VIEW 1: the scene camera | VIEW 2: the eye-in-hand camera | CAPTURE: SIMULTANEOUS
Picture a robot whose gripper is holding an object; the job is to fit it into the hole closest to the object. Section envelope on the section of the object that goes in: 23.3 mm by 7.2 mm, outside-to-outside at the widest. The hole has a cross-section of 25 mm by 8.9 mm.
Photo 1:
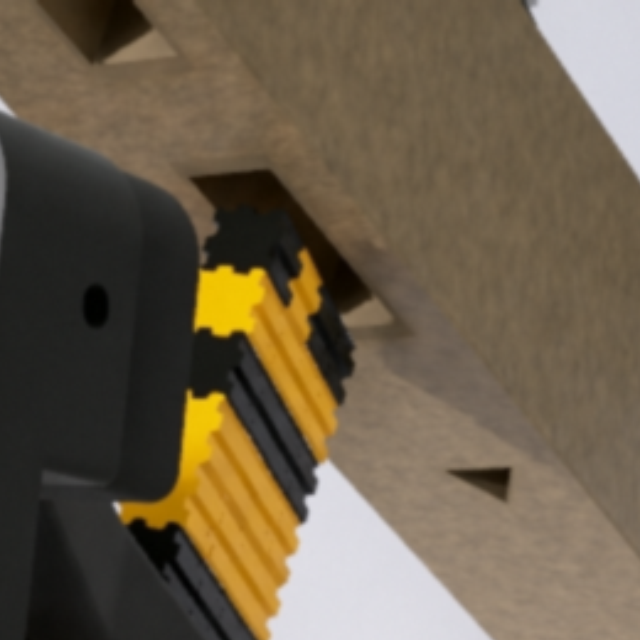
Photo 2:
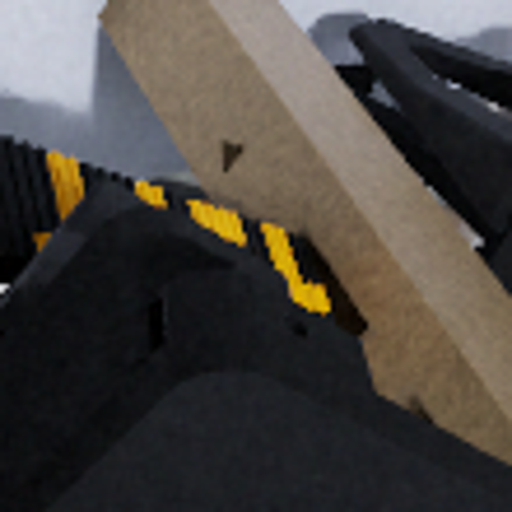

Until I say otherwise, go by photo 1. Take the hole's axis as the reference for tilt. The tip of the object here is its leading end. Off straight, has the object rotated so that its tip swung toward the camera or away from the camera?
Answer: Toward the camera
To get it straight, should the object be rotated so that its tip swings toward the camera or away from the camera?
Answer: Away from the camera
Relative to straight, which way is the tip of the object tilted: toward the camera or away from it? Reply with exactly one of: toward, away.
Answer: toward
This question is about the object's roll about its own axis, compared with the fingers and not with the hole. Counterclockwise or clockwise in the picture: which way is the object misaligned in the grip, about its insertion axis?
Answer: clockwise
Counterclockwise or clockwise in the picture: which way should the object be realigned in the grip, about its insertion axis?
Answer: counterclockwise
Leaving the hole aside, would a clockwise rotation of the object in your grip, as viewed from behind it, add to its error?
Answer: Yes
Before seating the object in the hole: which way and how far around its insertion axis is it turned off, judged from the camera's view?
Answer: clockwise 13.0°
